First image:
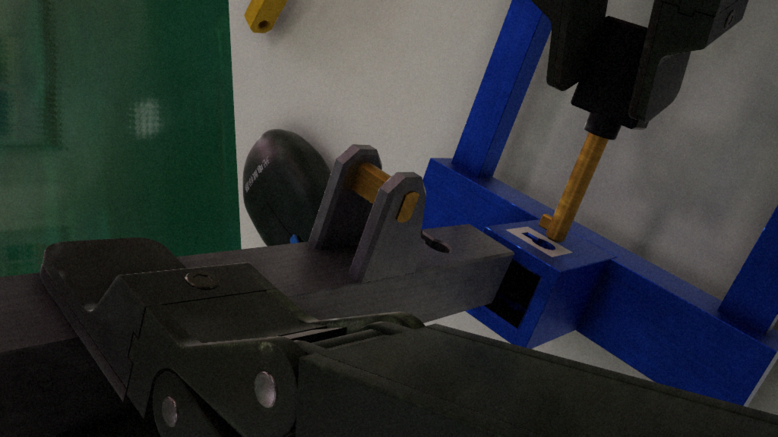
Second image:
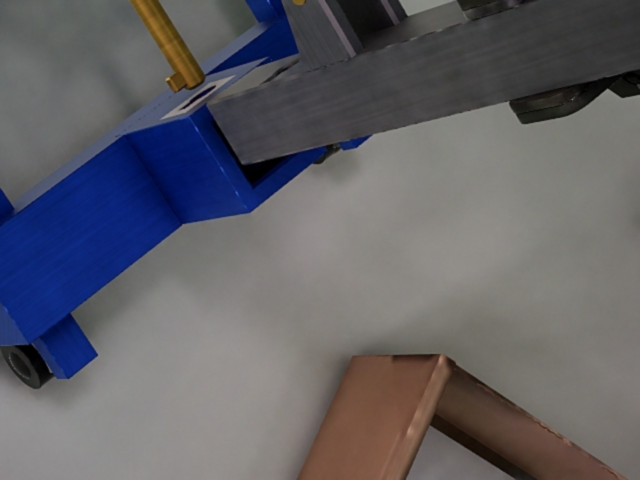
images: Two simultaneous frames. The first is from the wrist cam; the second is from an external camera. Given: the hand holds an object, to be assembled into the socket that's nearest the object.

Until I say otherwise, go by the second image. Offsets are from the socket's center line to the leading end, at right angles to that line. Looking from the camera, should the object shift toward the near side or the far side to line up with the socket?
Far side

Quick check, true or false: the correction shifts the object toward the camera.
False

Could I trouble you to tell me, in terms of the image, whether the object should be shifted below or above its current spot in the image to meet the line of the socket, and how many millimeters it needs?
Below, 5.4 mm

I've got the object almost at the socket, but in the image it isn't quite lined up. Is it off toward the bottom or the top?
top

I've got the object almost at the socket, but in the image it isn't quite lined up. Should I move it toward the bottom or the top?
bottom
